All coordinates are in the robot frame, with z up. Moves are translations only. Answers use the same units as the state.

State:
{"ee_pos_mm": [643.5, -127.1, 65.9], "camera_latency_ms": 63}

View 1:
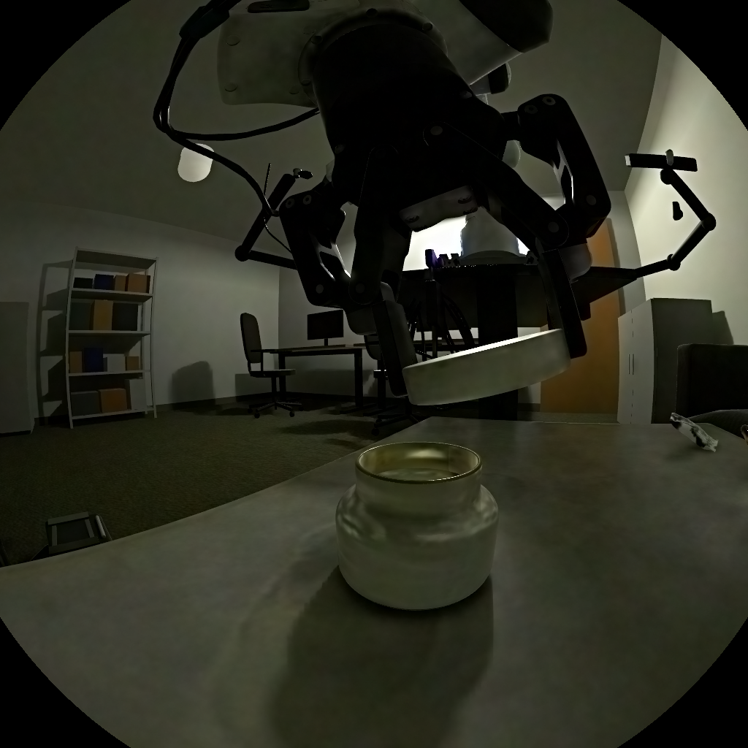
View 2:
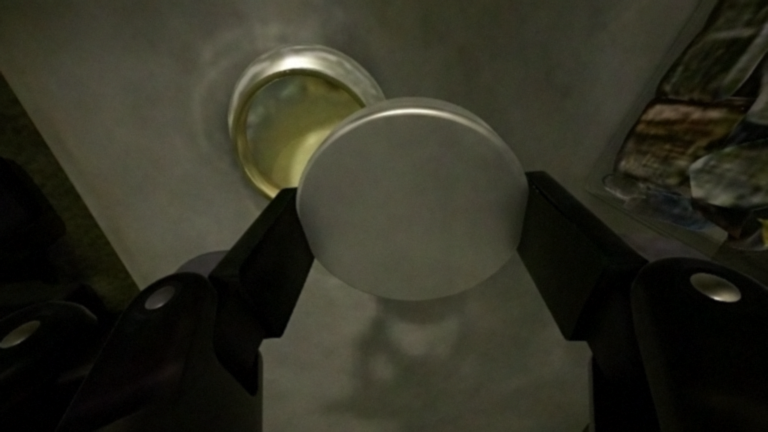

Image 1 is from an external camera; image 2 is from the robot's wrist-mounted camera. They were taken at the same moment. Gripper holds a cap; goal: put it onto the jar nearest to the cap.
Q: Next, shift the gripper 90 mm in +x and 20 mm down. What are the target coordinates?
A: [733.5, -127.1, 45.9]
